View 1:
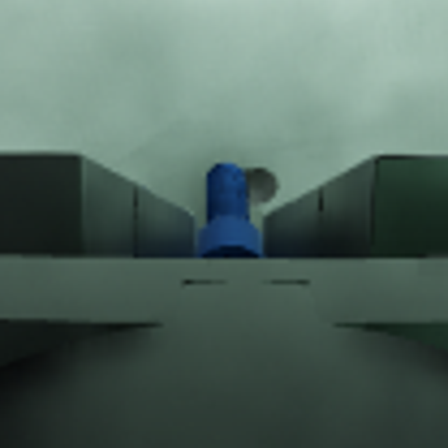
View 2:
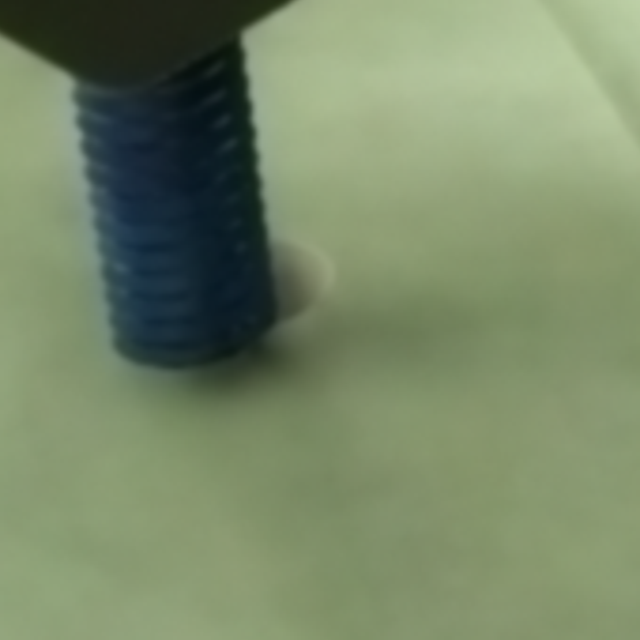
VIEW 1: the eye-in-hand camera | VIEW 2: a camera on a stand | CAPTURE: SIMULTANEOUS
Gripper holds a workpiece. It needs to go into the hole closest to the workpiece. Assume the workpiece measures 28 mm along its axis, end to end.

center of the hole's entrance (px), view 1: [255, 187]
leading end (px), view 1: [225, 179]
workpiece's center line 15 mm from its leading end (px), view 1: [227, 227]
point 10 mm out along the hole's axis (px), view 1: [258, 217]
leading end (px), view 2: [194, 326]
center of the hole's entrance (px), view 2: [239, 283]
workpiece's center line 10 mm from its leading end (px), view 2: [167, 134]
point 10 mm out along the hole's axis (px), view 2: [211, 98]
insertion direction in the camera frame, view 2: [0.18, 0.79, 0.58]
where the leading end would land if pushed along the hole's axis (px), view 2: [199, 353]
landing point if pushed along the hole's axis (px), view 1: [225, 175]

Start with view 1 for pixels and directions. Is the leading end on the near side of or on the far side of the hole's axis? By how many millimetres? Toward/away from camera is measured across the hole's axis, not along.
3.3 mm to the near side

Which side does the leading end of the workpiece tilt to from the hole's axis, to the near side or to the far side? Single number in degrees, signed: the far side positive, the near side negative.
-1

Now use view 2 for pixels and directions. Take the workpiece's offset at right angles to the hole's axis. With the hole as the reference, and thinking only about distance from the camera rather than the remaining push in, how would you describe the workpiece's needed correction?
Further from the camera

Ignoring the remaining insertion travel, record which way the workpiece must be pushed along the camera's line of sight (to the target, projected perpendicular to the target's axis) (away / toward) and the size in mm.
Away, 6.0 mm
